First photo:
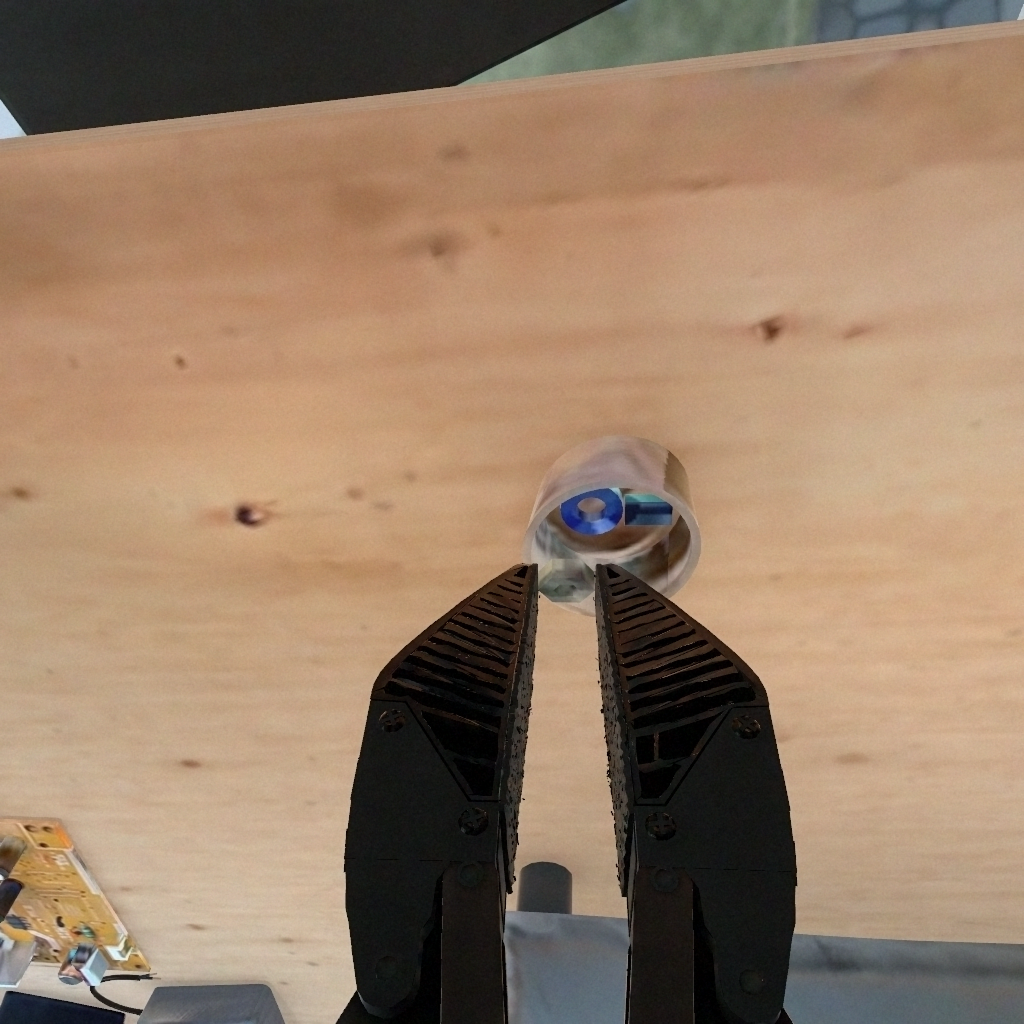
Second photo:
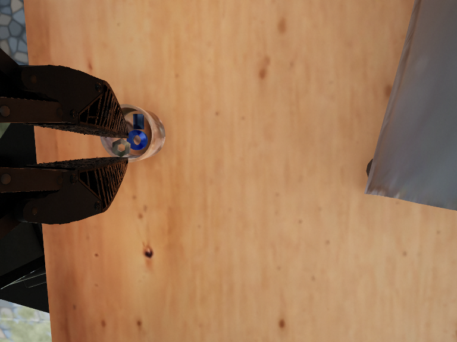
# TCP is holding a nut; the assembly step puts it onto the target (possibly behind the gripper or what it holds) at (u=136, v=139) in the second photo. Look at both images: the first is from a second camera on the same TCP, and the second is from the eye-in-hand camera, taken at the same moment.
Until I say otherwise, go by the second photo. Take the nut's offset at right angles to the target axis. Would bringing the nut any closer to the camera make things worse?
Yes
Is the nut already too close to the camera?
Yes
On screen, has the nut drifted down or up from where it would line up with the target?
Down
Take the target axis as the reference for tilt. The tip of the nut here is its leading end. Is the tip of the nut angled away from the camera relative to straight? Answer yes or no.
yes
